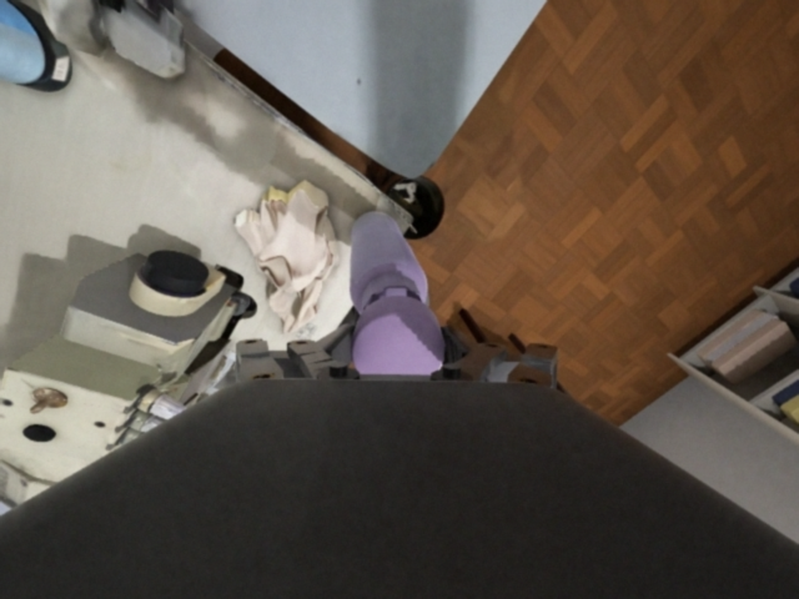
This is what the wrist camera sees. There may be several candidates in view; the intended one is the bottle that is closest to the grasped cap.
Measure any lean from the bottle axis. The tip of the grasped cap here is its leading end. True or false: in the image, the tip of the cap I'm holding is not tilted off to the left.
True
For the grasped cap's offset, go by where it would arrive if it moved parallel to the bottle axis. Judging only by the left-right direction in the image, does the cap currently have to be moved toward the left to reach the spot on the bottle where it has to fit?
No
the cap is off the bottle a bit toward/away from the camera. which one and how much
toward, 2.8 mm
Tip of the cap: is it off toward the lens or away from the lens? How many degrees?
Away from the lens, 8.1°
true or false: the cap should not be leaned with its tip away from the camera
true
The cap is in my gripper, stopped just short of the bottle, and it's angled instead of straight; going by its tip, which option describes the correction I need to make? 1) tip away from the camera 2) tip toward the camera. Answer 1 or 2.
2
